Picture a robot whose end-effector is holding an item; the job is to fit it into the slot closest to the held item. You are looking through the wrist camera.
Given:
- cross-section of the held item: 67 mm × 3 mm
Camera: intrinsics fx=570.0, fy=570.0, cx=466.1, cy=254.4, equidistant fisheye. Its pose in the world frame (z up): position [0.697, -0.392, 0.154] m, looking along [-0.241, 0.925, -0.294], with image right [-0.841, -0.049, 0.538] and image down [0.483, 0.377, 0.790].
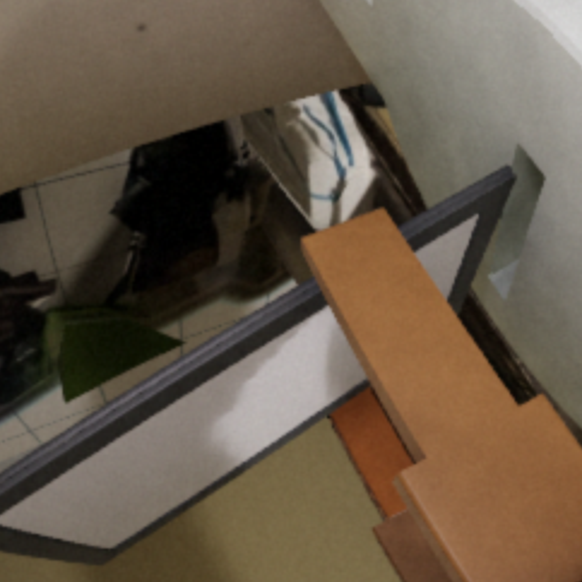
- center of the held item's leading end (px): (475, 262)
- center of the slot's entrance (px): (509, 240)
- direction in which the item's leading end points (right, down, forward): [0.74, -0.48, 0.48]
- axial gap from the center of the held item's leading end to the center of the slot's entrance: 8.7 mm
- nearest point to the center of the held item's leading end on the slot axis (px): (477, 259)
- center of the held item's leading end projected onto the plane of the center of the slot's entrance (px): (506, 244)

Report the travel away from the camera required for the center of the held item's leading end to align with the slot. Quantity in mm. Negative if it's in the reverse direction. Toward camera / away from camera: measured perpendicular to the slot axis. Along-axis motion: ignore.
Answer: -3.5

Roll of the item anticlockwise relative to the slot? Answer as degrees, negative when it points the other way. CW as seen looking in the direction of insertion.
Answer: 3

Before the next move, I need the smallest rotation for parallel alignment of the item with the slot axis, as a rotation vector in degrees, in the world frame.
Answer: [0, 7, 15]

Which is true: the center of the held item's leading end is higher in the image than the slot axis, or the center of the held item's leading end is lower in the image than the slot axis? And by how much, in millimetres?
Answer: 0.3 mm lower

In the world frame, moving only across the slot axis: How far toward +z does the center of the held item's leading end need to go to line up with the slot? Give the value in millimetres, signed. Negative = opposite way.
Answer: 0.8

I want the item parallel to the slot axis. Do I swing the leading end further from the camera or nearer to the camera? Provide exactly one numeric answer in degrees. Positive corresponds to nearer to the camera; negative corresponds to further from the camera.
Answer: 16

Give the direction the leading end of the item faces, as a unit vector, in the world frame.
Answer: [-0.97, 0.23, -0.12]

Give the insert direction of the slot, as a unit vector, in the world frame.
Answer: [-1.00, -0.02, 0.00]
